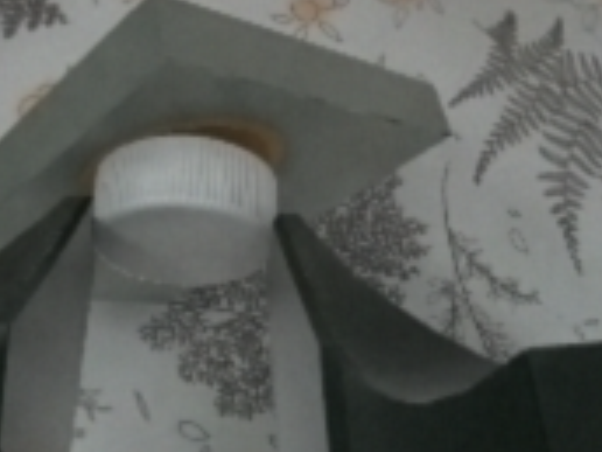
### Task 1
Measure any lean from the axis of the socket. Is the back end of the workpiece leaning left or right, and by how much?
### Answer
Left, 12.6°
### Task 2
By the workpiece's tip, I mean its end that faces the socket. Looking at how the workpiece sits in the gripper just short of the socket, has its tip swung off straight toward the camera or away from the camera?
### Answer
Its tip has swung 8.4° away from the camera.
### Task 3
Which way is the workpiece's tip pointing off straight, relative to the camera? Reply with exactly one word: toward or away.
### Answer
away
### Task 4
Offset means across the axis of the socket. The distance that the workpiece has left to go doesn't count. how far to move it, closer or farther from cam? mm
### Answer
farther, 3 mm
